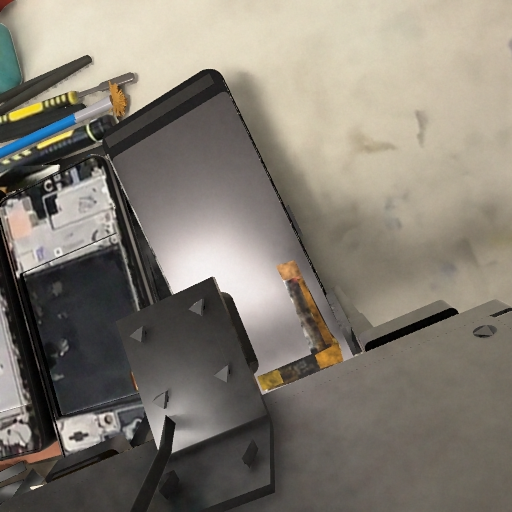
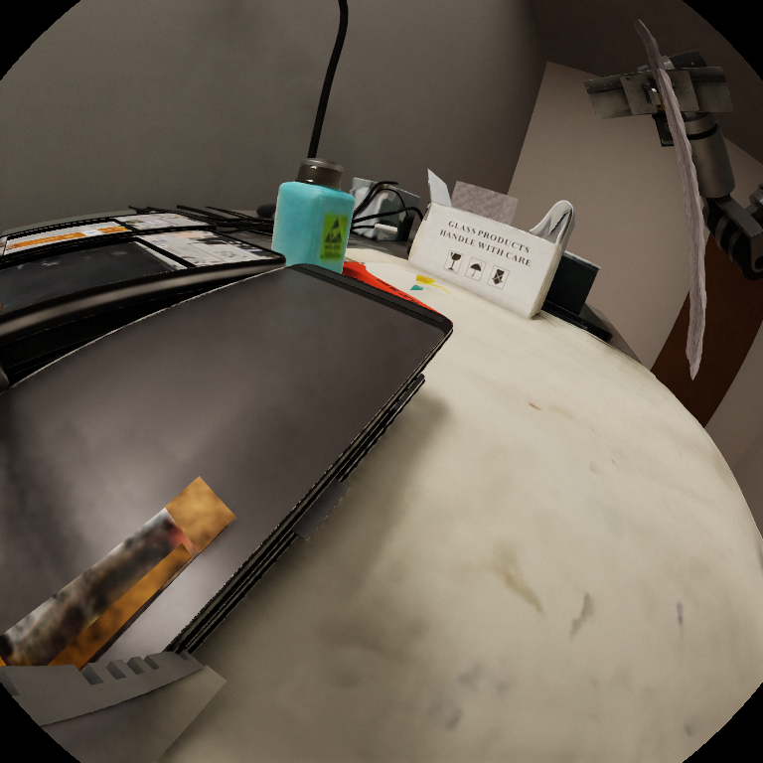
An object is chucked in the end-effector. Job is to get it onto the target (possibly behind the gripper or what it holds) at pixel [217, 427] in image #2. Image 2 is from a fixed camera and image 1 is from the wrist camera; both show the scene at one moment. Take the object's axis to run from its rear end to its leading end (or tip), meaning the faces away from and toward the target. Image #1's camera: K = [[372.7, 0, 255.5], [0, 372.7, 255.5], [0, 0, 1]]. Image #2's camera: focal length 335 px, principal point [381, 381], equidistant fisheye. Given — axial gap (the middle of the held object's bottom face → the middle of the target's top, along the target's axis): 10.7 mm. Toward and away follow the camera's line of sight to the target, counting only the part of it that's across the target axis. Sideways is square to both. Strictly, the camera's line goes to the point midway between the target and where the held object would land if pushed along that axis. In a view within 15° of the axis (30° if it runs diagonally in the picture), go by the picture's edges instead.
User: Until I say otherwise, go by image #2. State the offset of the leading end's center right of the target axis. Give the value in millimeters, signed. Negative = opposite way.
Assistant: -1
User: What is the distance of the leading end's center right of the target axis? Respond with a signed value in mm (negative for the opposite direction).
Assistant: -1
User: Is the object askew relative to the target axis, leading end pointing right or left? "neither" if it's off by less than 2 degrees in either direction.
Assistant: Right
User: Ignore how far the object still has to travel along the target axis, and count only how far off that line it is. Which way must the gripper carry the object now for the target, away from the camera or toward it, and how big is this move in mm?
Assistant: Toward the camera, 4 mm.
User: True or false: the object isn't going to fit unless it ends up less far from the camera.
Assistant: True
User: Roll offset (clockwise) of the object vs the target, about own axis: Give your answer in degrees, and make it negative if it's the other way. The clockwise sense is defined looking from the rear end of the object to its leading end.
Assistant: 1
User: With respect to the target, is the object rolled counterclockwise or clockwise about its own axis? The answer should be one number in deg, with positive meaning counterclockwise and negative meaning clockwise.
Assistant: -1
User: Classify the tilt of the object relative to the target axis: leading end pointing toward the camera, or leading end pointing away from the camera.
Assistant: Away
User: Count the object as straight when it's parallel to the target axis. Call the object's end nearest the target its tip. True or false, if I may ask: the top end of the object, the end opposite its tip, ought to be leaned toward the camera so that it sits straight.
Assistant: False
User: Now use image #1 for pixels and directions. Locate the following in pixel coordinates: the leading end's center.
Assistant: [222, 244]
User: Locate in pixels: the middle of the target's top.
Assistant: [236, 245]
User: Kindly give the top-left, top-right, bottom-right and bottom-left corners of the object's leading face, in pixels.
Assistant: [99, 136], [216, 63], [360, 363], [228, 413]
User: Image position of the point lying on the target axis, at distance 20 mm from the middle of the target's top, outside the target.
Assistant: [223, 244]
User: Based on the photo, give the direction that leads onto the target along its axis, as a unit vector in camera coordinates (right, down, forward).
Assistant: [0.26, 0.01, 0.97]
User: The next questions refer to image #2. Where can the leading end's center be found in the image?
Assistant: [213, 381]
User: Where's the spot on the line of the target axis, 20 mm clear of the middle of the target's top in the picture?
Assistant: [216, 353]
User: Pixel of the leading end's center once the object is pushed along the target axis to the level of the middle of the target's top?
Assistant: [214, 417]
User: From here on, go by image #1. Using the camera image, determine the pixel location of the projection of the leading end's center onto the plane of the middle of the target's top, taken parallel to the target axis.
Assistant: [229, 245]
